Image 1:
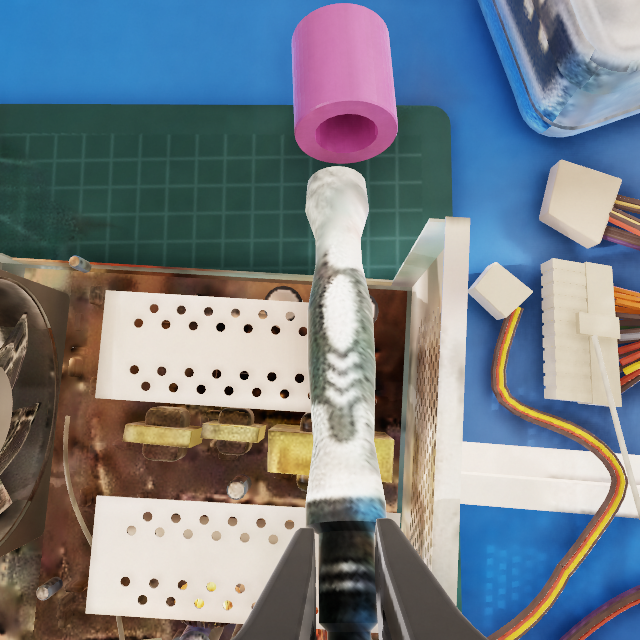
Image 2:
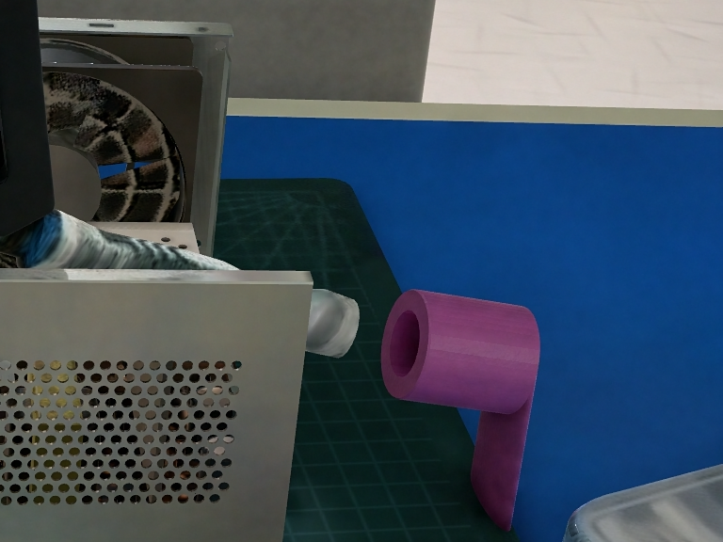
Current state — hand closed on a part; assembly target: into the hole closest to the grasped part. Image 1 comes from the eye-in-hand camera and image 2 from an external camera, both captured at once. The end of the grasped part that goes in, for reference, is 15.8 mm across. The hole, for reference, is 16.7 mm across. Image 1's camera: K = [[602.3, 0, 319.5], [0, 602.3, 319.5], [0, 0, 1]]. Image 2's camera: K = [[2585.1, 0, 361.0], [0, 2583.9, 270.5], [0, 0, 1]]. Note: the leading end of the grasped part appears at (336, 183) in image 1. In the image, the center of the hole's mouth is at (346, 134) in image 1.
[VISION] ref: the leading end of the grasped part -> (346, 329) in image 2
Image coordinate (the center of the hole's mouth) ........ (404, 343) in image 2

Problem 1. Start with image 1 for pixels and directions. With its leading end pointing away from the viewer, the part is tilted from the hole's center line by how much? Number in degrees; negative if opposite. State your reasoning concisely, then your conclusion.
Leading end at (336, 183)
50 mm back along its center line: (340, 364)
If it were straight, that would be at (347, 372)
The difference has a component of 6.7 px toward the viewer
At about 1.1 px/mm, that's 6.7 / 1.1 = 6.1 mm
Its back end leans asin(6.1 / 50) = 7° that way, so its leading end points away from the viewer
Answer: 7
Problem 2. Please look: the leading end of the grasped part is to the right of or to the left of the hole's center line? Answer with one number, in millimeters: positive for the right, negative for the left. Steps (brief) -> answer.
Leading end at (336, 183), hole at (346, 134)
Gap along the axis ≈ 14.7 mm
Pushed straight in, it lands at (333, 135)
Its miss has a component of 12.7 px to the left
Scale that way ≈ 3.78 px/mm
Offset = 12.7 / 3.78 = 3.4 mm
Answer: -3.4
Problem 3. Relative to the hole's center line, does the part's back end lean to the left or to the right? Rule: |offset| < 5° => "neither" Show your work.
Leading end at (336, 183)
50 mm back along its center line: (340, 364)
If it were straight, that would be at (347, 372)
The difference has a component of 5.8 px to the left
At about 4.44 px/mm, that's 5.8 / 4.44 = 1.3 mm
Its back end leans asin(1.3 / 50) = 1° that way, so its leading end points to the right
Answer: neither
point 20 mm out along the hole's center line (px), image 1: (350, 201)
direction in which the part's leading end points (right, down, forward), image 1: [-0.01, -0.90, 0.44]
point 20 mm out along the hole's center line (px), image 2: (330, 332)
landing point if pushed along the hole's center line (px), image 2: (400, 337)
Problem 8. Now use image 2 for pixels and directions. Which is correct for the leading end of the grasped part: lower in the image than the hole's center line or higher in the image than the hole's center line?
higher
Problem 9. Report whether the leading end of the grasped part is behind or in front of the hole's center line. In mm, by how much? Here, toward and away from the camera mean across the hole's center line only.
3.0 mm behind
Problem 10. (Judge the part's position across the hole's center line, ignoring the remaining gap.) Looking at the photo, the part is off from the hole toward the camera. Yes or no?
No
